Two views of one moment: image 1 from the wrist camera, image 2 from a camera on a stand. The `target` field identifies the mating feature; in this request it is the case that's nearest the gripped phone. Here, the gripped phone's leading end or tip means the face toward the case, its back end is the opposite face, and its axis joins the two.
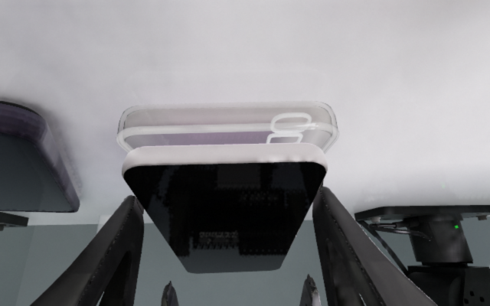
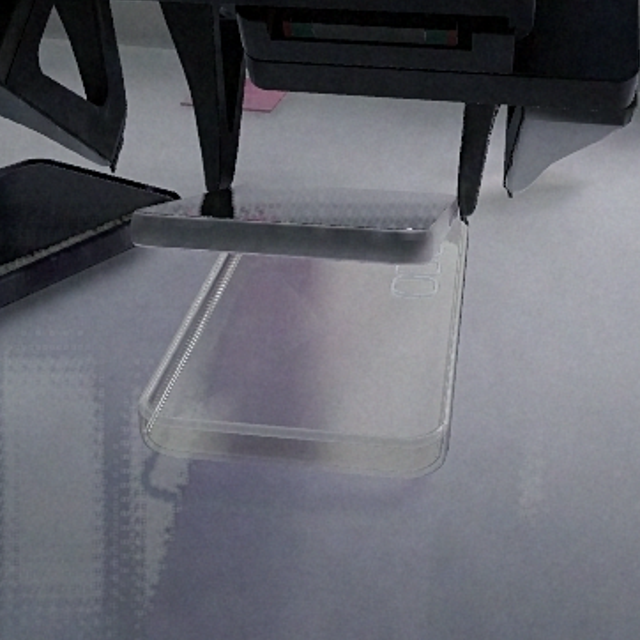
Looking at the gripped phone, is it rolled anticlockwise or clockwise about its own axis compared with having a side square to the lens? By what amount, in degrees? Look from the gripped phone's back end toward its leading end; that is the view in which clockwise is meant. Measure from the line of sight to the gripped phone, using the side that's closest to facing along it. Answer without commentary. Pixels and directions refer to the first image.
anticlockwise, 1.4°
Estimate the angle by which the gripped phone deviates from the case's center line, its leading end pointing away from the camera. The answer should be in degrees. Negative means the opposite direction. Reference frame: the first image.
16.5
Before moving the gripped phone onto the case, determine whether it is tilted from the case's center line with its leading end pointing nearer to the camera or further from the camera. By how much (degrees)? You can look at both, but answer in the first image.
further, 16.5°
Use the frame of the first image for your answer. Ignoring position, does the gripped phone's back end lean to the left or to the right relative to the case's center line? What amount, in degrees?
left, 0.4°
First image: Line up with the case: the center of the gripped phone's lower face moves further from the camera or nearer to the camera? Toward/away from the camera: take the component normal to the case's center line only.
nearer
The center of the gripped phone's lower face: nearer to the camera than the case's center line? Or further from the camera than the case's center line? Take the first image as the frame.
further
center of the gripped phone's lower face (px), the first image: [231, 224]
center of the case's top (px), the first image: [234, 187]
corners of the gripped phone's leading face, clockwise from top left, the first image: [120, 143], [327, 139], [278, 258], [189, 261]
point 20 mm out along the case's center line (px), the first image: [234, 223]
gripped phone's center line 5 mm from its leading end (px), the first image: [231, 233]
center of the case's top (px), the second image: [327, 295]
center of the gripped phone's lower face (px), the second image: [319, 233]
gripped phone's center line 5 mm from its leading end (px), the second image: [320, 215]
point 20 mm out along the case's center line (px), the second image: [328, 229]
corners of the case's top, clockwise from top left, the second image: [248, 197], [471, 210], [449, 446], [124, 417]
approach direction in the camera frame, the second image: [0.01, 0.97, 0.25]
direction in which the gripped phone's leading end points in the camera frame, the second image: [-0.05, 1.00, -0.03]
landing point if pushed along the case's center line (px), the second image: [318, 301]
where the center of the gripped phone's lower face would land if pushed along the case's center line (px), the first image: [230, 188]
